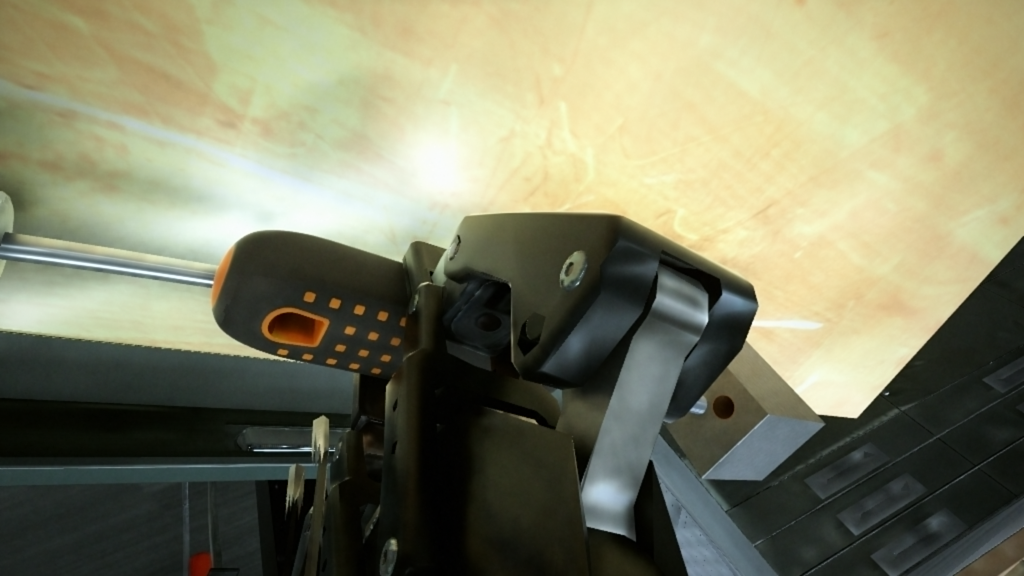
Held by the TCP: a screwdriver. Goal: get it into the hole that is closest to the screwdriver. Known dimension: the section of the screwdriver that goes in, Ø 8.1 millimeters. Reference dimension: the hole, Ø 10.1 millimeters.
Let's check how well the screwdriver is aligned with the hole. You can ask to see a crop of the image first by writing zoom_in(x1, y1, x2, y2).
zoom_in(670, 350, 770, 450)
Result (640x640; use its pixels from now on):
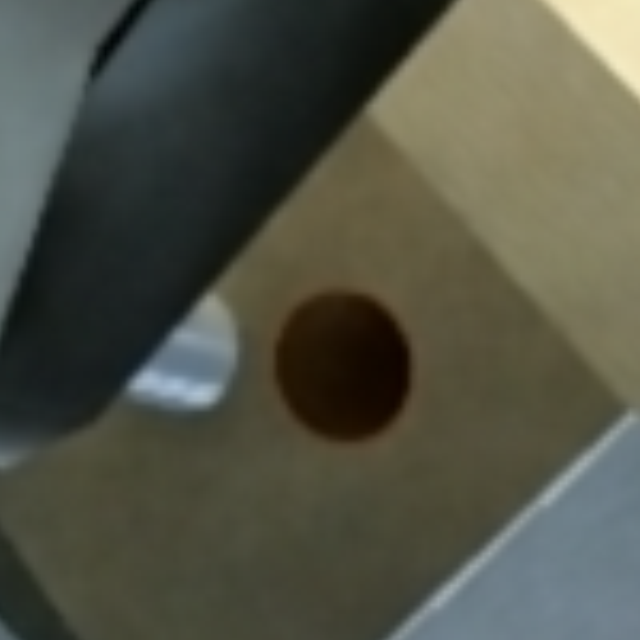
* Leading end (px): (191, 350)
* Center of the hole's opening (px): (342, 365)
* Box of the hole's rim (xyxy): [274, 291, 411, 441]
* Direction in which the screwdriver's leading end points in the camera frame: [0.82, 0.28, 0.49]
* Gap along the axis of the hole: 20.7 mm
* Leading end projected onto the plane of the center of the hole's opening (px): (369, 379)
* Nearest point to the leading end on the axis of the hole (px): (164, 336)
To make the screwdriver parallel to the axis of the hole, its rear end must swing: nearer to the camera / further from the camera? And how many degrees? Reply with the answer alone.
6° nearer
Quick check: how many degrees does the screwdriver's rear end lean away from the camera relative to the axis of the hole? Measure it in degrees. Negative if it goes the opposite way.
6
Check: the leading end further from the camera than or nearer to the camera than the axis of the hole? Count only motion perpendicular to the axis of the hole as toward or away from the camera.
Nearer
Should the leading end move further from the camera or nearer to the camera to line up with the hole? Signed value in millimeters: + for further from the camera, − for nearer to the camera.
2.0
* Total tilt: 7°
